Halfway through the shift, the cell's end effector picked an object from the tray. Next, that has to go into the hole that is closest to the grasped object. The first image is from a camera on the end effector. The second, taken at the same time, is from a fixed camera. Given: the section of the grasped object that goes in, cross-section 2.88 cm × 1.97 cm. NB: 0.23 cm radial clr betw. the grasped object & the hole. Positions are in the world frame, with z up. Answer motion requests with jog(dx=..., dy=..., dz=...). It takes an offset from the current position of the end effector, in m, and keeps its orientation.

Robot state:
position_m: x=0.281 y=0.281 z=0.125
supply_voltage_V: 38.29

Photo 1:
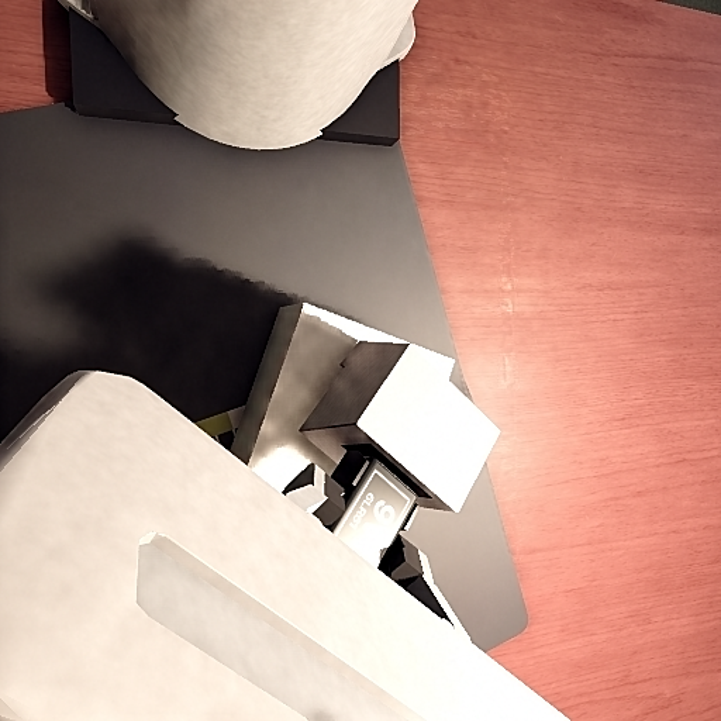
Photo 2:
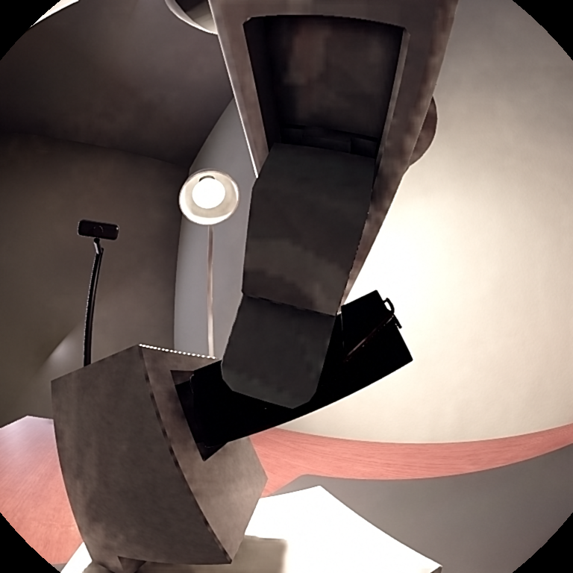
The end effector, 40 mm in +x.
jog(dx=0.040, dy=0.000, dz=0.000)
